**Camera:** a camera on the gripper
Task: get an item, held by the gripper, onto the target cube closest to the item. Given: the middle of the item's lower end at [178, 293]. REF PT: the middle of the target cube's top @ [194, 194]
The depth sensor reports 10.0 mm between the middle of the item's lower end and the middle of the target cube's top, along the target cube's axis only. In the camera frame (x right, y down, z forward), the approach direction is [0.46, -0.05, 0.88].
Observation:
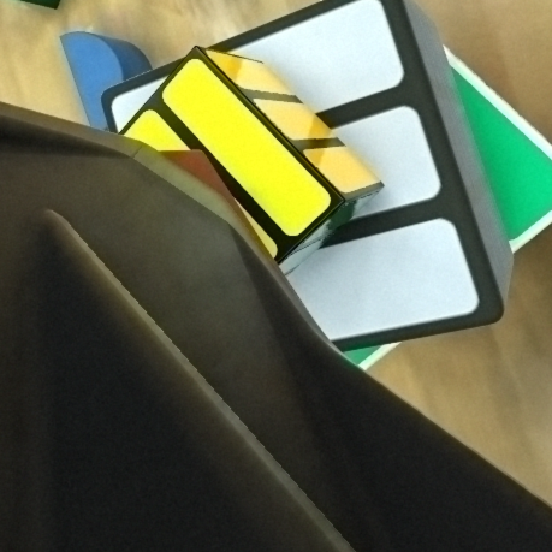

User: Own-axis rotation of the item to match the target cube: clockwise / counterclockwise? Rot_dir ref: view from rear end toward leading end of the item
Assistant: counterclockwise
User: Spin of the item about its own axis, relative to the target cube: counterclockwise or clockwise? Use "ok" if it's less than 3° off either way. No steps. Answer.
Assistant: clockwise
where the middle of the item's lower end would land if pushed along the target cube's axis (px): [209, 278]
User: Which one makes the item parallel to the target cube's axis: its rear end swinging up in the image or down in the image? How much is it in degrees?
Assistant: down, 1°
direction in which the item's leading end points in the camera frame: [0.45, -0.03, 0.89]
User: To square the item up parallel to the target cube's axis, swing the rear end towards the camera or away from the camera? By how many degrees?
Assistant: away, 1°
